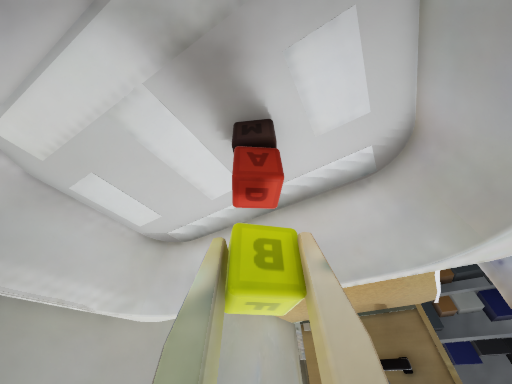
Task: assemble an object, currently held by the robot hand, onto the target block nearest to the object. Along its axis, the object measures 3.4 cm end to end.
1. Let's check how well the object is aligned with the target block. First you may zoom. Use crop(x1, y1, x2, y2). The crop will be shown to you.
crop(150, 170, 350, 370)
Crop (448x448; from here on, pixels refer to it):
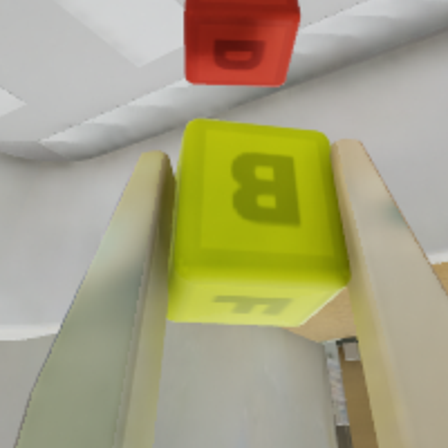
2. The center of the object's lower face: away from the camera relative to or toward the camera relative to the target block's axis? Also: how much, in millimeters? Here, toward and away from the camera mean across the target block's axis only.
1 mm away
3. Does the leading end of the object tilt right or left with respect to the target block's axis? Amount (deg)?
1° right
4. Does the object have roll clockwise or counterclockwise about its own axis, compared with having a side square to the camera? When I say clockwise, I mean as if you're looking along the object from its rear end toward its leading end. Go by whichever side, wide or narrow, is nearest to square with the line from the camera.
clockwise
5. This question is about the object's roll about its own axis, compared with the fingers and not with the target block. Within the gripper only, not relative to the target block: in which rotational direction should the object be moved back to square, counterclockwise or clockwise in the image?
Counterclockwise
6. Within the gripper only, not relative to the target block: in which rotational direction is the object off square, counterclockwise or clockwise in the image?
Clockwise
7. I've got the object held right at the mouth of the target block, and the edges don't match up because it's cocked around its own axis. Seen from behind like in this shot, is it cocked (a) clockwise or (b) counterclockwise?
a
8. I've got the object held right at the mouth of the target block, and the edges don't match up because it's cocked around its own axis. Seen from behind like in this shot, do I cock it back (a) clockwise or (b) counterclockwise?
b
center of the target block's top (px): (239, 55)
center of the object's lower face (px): (245, 157)
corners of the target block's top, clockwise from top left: (186, 14), (300, 19), (282, 89), (186, 86)
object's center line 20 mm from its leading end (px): (247, 235)
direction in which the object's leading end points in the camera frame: [-0.01, -0.72, 0.70]
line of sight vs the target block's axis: 47°
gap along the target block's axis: 35 mm
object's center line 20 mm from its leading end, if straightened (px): (249, 236)
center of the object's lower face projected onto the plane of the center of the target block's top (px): (241, 57)
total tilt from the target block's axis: 2°
